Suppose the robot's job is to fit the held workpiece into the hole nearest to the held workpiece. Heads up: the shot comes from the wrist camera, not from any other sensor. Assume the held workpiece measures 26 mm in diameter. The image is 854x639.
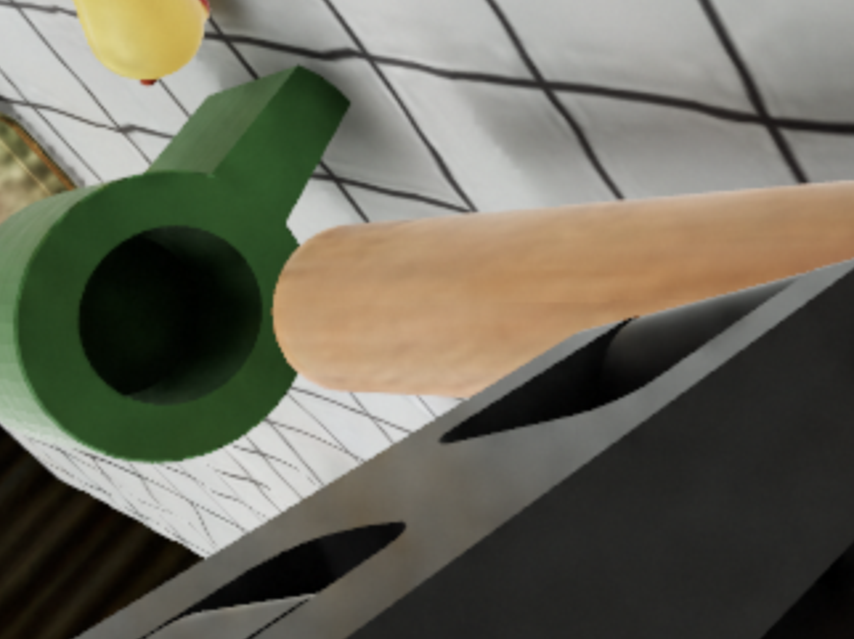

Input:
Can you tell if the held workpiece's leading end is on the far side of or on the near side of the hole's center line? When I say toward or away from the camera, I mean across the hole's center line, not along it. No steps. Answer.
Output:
Far side

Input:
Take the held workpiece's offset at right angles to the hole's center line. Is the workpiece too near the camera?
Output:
No

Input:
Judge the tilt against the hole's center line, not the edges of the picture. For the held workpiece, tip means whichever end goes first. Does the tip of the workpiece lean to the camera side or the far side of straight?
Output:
It leans to the camera side, by 7°.

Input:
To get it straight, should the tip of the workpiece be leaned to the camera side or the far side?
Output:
Lean it 7° to the far side.

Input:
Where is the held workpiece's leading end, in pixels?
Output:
(347, 307)

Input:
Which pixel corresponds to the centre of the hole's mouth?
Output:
(173, 314)

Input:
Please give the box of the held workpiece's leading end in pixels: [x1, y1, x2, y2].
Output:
[269, 224, 420, 391]

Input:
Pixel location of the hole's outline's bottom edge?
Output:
(169, 405)

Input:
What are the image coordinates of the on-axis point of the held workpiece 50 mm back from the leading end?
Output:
(530, 303)

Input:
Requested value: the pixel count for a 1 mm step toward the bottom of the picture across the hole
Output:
6.1

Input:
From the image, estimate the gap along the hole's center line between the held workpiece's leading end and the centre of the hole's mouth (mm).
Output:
31 mm

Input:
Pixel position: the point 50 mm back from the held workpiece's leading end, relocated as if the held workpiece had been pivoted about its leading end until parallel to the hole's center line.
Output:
(493, 304)

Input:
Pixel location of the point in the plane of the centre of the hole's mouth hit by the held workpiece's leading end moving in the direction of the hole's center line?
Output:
(277, 308)
